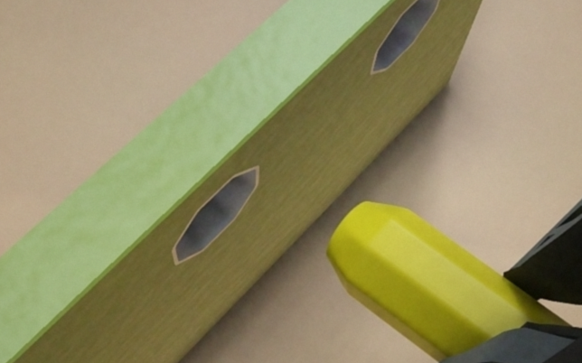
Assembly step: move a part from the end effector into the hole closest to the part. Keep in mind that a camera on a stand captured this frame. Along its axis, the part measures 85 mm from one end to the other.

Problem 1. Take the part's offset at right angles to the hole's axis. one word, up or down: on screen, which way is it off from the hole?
up
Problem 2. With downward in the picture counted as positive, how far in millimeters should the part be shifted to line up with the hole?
+14 mm
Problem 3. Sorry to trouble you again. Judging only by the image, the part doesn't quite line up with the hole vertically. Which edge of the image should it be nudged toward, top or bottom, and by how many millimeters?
Bottom, 14 mm
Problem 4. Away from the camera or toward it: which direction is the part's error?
Toward the camera.
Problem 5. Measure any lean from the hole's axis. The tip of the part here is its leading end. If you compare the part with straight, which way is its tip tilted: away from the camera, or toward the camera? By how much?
Away from the camera, 9 degrees
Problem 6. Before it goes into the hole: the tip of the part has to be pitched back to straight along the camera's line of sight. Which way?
Toward the lens
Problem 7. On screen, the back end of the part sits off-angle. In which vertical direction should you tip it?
Down
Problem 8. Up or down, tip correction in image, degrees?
Up 3°
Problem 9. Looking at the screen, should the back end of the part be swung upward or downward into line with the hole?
downward
